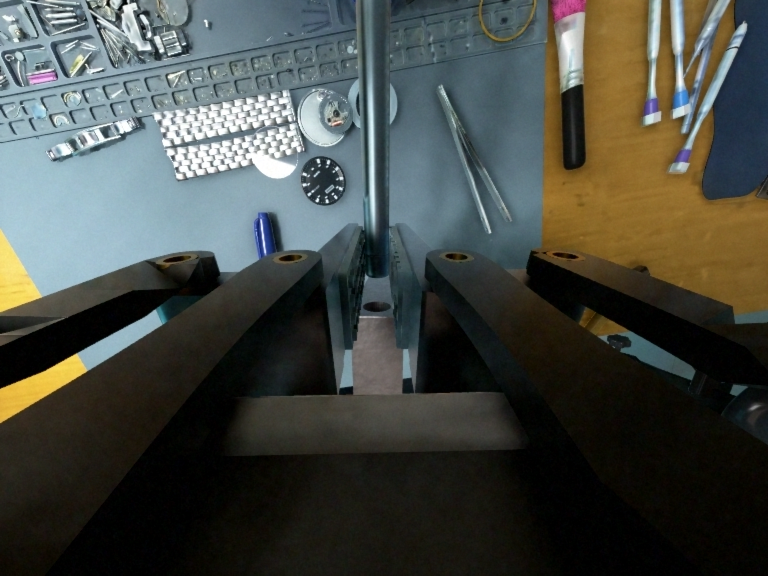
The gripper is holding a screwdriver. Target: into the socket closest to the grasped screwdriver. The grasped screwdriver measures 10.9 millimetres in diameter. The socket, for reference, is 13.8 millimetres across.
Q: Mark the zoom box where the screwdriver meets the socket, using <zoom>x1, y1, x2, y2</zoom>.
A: <zoom>310, 150, 490, 330</zoom>
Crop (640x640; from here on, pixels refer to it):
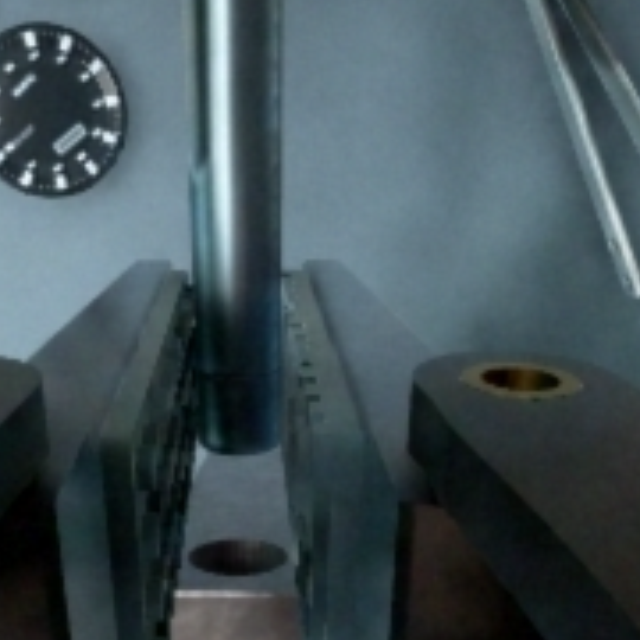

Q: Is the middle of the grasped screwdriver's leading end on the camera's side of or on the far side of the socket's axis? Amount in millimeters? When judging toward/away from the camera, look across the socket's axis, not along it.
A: 0 mm

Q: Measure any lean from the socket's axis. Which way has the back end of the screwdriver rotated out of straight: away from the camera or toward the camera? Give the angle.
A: Toward the camera, 7°

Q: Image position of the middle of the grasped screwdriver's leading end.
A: (239, 441)

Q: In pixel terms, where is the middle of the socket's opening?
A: (237, 556)

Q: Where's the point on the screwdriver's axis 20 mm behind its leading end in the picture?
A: (237, 289)

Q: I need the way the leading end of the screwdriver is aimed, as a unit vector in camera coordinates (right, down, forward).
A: [0.00, 0.91, 0.41]

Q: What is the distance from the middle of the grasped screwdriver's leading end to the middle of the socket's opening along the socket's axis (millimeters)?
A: 16

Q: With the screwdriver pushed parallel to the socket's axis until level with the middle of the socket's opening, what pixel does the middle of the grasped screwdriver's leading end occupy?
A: (240, 556)
